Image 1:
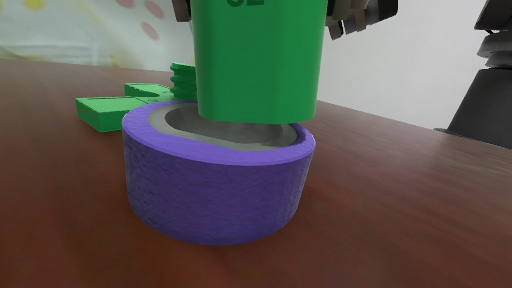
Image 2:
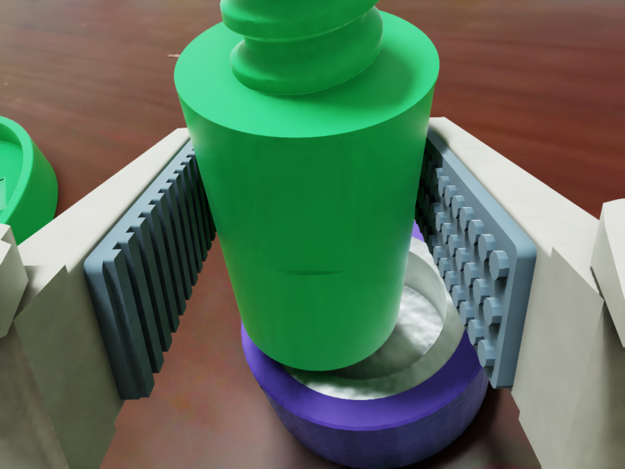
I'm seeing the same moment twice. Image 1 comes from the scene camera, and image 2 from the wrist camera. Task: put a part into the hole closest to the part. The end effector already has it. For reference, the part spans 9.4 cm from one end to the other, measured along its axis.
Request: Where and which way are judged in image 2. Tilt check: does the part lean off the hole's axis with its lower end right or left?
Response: Left
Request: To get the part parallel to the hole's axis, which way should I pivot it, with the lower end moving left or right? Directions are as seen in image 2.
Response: Right
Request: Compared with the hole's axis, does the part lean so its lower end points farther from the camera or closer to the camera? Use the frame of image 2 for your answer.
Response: Farther
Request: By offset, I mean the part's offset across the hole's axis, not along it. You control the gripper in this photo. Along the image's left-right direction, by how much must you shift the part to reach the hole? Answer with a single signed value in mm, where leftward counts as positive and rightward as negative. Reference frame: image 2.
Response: -11 mm
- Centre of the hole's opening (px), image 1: [227, 120]
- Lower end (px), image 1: [256, 111]
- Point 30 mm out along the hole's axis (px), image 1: [237, 33]
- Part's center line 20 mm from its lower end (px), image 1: [257, 52]
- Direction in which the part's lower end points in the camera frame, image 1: [-0.02, 0.94, 0.33]
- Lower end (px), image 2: [319, 296]
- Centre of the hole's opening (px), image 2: [362, 302]
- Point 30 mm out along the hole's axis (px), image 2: [345, 226]
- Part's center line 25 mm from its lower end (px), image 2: [315, 233]
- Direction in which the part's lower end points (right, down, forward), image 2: [0.04, 0.67, 0.74]
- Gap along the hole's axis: 6 mm
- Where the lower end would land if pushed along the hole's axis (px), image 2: [323, 308]
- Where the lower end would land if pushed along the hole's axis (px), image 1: [254, 125]
